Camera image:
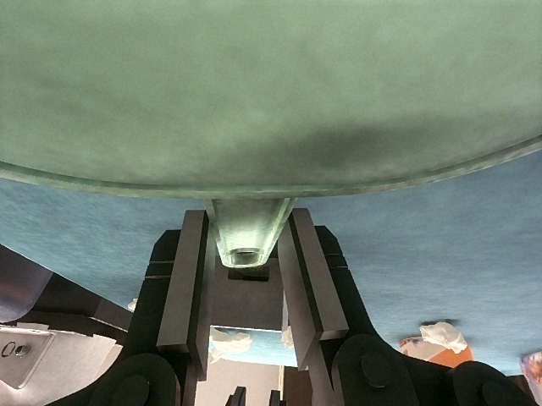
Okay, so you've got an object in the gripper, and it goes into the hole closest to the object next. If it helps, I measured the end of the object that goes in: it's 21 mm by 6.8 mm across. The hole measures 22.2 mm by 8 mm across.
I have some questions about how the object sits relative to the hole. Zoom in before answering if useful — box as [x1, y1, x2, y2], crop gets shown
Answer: [140, 190, 280, 330]
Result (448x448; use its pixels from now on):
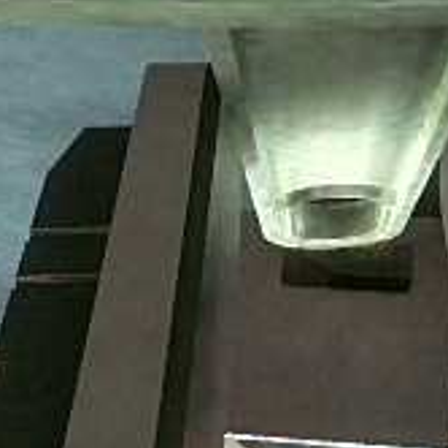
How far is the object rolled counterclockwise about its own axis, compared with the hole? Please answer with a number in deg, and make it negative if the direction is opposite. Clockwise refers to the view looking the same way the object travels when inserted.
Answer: 8
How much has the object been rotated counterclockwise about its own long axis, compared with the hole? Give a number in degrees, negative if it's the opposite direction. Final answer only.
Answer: 8
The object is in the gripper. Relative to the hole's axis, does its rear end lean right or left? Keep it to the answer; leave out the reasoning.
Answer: Right
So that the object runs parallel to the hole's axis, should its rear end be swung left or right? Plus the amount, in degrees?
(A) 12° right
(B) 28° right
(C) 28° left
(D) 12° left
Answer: D
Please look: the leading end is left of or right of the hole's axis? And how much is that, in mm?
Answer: 0.2 mm left
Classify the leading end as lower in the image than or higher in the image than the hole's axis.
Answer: Higher
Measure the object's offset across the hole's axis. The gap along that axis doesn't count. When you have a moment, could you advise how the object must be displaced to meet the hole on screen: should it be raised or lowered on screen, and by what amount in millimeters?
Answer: Lowered, 3.5 mm
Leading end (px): (332, 227)
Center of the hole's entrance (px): (347, 264)
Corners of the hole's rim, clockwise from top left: (286, 237), (414, 244), (410, 293), (279, 286)
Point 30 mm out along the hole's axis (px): (307, 225)
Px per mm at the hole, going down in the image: 6.1
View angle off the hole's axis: 14°
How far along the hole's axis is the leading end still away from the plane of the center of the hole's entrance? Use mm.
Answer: Unclear when looking along the axis: roughly 5 to 21 mm. A side view would settle it.
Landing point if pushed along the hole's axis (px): (346, 243)
